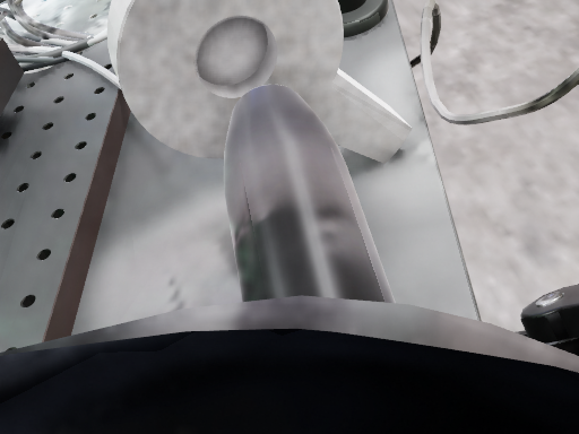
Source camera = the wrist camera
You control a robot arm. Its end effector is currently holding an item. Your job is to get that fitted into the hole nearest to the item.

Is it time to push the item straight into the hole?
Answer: No. Swing the item's tail end 10° to the right and 11° toward the top of the picture, pivoting on its leading end. Move the item 3.0 mm to the left and 9.7 mm toward the top of the picture. Then guide it straight in.

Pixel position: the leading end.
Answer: [267, 111]

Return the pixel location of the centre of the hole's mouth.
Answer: [237, 58]

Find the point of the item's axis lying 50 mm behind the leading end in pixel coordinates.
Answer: [294, 219]

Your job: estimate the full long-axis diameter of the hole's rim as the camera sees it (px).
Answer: 87 px

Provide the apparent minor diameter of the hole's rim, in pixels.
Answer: 77 px

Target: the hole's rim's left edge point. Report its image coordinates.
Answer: [194, 65]

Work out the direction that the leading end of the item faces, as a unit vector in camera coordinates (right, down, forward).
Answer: [-0.18, -0.75, 0.64]

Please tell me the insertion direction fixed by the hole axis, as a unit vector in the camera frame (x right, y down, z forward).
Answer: [-0.36, -0.58, 0.73]

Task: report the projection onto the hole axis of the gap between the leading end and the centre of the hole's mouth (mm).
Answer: 24.2 mm

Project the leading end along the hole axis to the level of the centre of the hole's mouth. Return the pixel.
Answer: [246, 81]

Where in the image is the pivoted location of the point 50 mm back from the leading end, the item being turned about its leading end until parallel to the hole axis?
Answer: [324, 190]
